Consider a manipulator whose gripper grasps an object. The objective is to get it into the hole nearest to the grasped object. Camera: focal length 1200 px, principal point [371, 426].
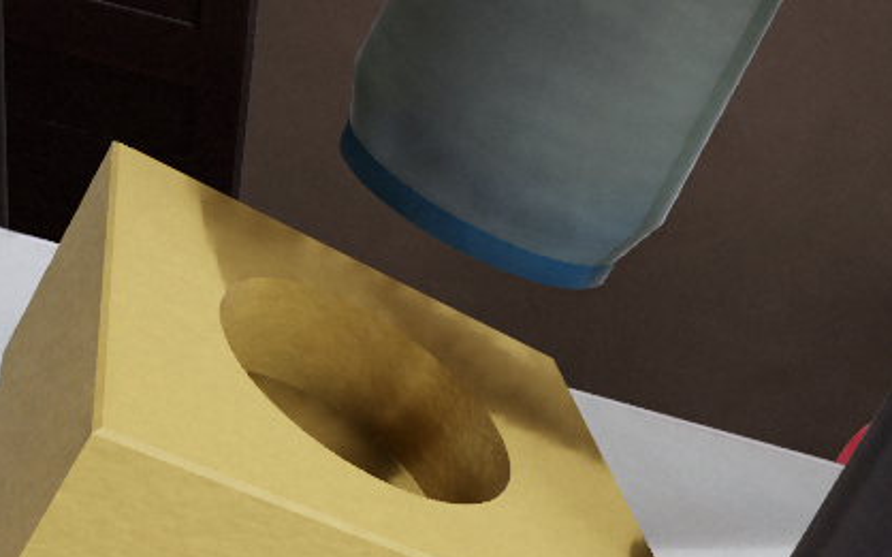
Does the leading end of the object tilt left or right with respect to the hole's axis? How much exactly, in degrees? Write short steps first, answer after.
Leading end at [475, 203]
20 mm back along its center line: [561, 42]
If it were straight, that would be at [580, 52]
The difference has a component of 20.8 px left
At about 9.3 px/mm, that's 20.8 / 9.3 = 2.2 mm
Its back end leans asin(2.2 / 20) = 6° that way, so its leading end points right
Final answer: Right, 6 degrees
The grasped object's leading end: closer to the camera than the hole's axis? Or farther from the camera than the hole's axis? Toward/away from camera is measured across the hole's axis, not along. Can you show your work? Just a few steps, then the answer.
Leading end at [475, 203], hole at [370, 384]
Gap along the axis ≈ 24.8 mm
Pushed straight in, it lands at [362, 366]
Its miss has a component of 9.9 px farther from the camera
Scale that way ≈ 3.22 px/mm
Offset = 9.9 / 3.22 = 3.1 mm
Final answer: Farther
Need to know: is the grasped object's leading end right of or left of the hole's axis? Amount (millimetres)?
Left, 2.0 mm
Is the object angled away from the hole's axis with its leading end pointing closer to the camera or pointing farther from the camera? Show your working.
Leading end at [475, 203]
20 mm back along its center line: [561, 42]
If it were straight, that would be at [580, 52]
The difference has a component of 1.1 px closer to the camera
At about 0.98 px/mm, that's 1.1 / 0.98 = 1.1 mm
Its back end leans asin(1.1 / 20) = 3° that way, so its leading end points farther from the camera
Final answer: Farther
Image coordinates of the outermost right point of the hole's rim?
[509, 481]
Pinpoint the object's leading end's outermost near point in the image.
[447, 244]
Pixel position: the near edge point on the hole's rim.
[327, 448]
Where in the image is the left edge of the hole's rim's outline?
[230, 286]
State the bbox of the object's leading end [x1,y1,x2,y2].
[339, 127, 606, 289]
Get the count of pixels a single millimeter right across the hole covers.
8.2
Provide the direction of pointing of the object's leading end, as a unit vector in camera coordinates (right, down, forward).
[-0.42, 0.77, 0.47]
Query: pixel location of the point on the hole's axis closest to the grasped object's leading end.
[486, 219]
